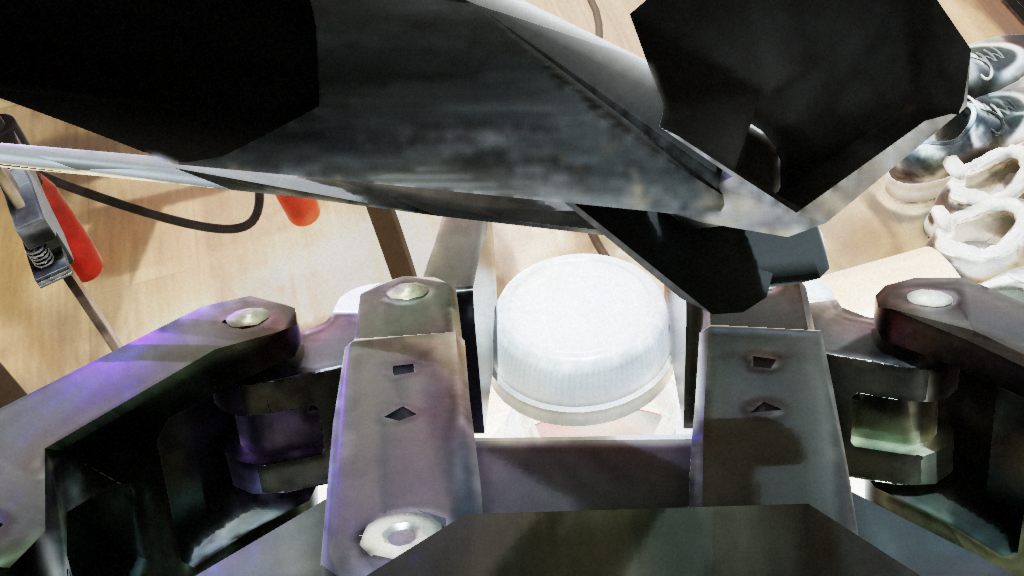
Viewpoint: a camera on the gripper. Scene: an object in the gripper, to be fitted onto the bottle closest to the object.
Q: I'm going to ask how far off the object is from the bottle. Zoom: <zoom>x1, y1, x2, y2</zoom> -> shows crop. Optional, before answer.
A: <zoom>450, 250, 770, 570</zoom>
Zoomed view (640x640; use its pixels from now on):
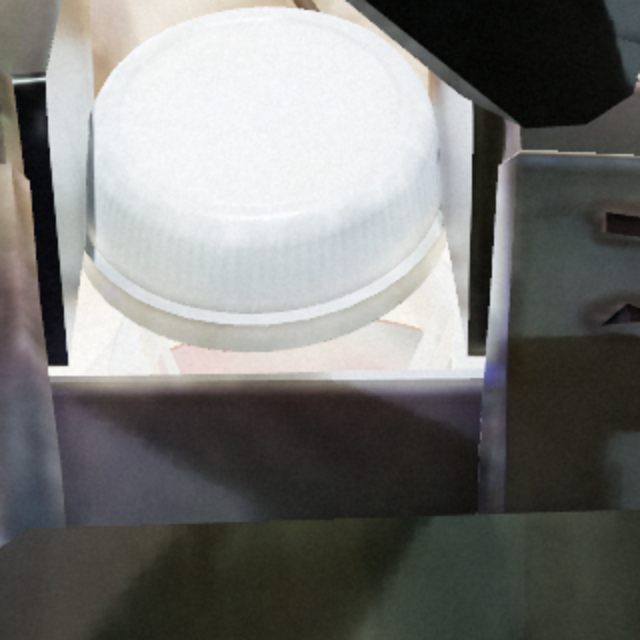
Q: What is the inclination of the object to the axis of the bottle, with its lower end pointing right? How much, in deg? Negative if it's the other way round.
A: -2
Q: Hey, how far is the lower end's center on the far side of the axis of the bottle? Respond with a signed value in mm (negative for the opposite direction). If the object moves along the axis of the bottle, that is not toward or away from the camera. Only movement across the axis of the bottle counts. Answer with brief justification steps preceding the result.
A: Lower end at [261, 214], bottle at [292, 309]
Gap along the axis ≈ 4.9 mm
Pushed straight on, it lands at [264, 247]
Its miss has a component of 63.7 px away from the camera
Scale that way ≈ 10.63 px/mm
Offset = 63.7 / 10.63 = 6.0 mm
Answer: 6.0
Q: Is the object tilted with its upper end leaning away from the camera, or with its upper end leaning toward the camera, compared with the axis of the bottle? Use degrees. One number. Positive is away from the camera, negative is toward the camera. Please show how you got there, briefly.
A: If it were straight, the object would be seen about 34° from end-on
It's seen about 45° from end-on
Its upper end leans 45 - 34 = 11° away from the camera, so its lower end points toward the camera
Answer: 11
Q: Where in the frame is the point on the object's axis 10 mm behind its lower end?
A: [257, 121]
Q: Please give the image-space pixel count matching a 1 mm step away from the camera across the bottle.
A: 10.9
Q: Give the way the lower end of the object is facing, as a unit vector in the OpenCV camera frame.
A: [0.07, 0.75, 0.66]
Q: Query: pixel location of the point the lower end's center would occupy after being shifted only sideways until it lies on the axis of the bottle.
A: [289, 276]
